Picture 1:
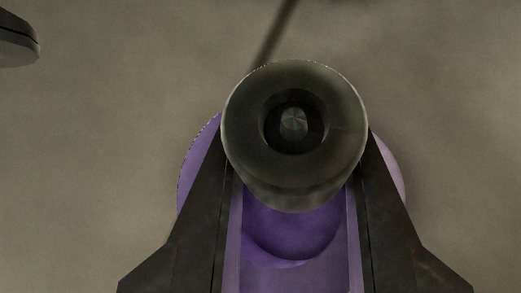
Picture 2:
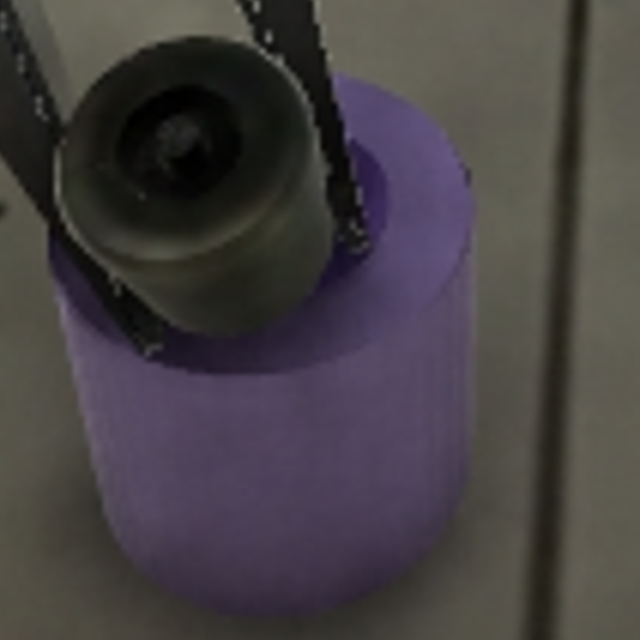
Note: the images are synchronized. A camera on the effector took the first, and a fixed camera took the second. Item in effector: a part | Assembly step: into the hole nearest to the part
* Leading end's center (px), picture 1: (294, 163)
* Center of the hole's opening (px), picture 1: (276, 200)
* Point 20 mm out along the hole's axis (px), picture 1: (237, 202)
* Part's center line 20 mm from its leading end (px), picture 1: (293, 117)
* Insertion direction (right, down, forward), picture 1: [0.30, 0.07, 0.95]
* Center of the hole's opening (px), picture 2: (263, 205)
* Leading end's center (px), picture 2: (237, 241)
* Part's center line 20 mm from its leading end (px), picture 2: (174, 135)
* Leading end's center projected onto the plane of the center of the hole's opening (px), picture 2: (240, 266)
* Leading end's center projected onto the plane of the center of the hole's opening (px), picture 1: (298, 163)
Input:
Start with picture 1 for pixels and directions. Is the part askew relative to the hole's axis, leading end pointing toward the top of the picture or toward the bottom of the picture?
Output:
Down
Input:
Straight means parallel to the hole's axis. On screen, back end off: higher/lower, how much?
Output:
Higher, 15.0°
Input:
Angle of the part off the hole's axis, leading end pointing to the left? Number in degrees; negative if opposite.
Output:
+13.6
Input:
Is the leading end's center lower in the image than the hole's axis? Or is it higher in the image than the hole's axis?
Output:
Higher
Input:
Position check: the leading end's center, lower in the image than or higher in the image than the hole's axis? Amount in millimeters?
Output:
Higher, 6.3 mm
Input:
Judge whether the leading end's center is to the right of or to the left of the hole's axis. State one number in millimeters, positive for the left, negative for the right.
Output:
-3.9
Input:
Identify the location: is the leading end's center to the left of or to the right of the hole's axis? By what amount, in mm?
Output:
Right, 3.9 mm
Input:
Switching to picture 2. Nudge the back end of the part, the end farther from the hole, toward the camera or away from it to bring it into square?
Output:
Away from it
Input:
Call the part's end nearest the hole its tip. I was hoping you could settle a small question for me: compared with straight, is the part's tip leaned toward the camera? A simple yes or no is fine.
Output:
No
